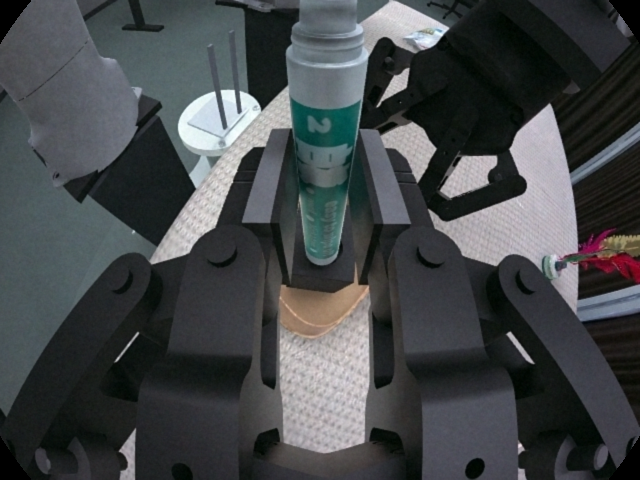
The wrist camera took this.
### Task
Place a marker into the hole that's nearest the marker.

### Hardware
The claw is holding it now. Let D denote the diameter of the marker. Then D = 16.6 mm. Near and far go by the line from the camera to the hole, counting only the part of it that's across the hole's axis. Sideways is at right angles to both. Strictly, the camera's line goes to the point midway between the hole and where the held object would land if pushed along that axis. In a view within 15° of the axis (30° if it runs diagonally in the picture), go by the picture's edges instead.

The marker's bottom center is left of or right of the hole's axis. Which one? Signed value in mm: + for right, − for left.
-1.4

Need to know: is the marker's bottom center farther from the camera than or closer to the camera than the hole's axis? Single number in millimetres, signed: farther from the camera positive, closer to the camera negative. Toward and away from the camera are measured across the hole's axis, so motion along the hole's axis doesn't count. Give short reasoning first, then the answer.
Bottom at [321, 250], hole at [326, 247]
Gap along the axis ≈ 4.9 mm
Pushed straight in, it lands at [320, 252]
Its miss has a component of 7.6 px closer to the camera
Scale that way ≈ 1.78 px/mm
Offset = 7.6 / 1.78 = 4.3 mm
Final answer: -4.3

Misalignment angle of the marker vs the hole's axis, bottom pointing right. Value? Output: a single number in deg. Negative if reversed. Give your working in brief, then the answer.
Bottom at [321, 250]
50 mm back along its center line: [323, 195]
If it were straight, that would be at [345, 210]
The difference has a component of 26.7 px left
At about 2.96 px/mm, that's 26.7 / 2.96 = 9.0 mm
Its rear end leans asin(9.0 / 50) = 10° that way, so its bottom points right
Final answer: 10
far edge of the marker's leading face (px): [329, 237]
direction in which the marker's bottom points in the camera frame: [0.00, 0.41, 0.91]
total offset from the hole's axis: 4.5 mm
